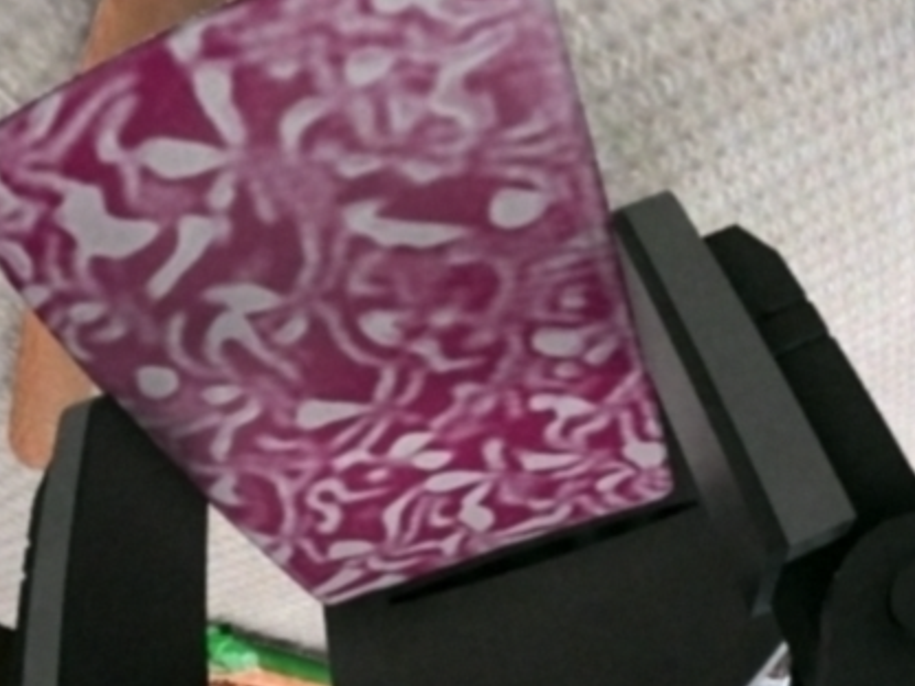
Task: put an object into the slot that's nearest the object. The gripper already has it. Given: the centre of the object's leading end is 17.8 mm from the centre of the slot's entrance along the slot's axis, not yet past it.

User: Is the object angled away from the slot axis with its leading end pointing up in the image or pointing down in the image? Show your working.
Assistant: Leading end at (496, 554)
50 mm back along its center line: (348, 347)
If it were straight, that would be at (356, 381)
The difference has a component of 38.7 px up in the image
At about 8.07 px/mm, that's 38.7 / 8.07 = 4.8 mm
Its tail end leans asin(4.8 / 50) = 6° that way, so its leading end points down in the image
Answer: down
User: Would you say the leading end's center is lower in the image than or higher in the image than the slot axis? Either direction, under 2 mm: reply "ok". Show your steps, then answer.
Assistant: Leading end at (496, 554), slot at (539, 553)
Gap along the axis ≈ 17.8 mm
Pushed straight in, it lands at (524, 586)
Its miss has a component of 30.3 px down in the image
Scale that way ≈ 5.18 px/mm
Offset = 30.3 / 5.18 = 5.8 mm
Answer: lower
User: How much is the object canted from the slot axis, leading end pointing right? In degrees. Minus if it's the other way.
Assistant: 2
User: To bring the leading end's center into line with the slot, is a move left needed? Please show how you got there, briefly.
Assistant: Leading end at (496, 554), slot at (539, 553)
Gap along the axis ≈ 17.8 mm
Pushed straight in, it lands at (524, 586)
Its miss has a component of 16.7 px left
Scale that way ≈ 5.56 px/mm
Offset = 16.7 / 5.56 = 3.0 mm
Answer: no
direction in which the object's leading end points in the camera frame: [0.34, 0.73, 0.59]
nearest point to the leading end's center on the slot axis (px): (514, 517)
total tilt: 6°
